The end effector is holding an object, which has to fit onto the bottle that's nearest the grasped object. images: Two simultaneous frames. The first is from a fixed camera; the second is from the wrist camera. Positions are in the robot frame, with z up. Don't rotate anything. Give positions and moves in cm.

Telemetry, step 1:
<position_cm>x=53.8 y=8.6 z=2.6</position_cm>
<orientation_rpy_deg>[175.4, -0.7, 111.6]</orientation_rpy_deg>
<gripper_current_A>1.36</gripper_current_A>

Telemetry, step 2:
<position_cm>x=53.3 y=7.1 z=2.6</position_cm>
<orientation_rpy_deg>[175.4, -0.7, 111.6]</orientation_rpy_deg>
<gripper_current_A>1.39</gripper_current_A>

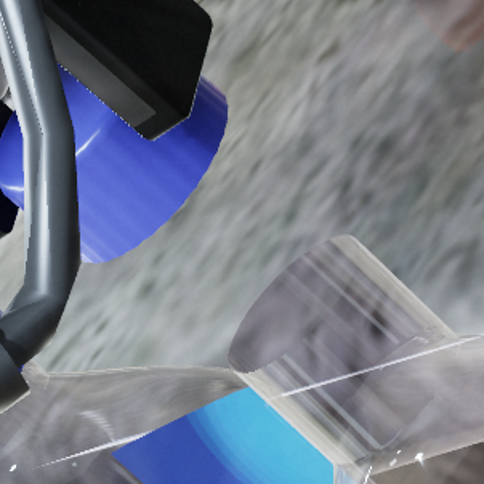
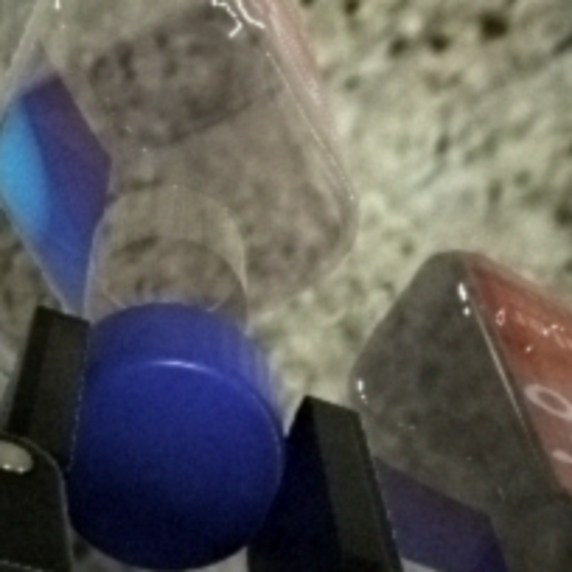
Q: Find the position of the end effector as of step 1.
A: x=53.8 y=8.6 z=2.6
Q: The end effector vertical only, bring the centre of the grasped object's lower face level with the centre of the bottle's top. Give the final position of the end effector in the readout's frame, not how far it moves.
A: x=53.3 y=7.1 z=-0.3
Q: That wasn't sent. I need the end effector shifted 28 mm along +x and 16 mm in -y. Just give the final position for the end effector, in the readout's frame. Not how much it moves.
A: x=56.1 y=5.5 z=2.6
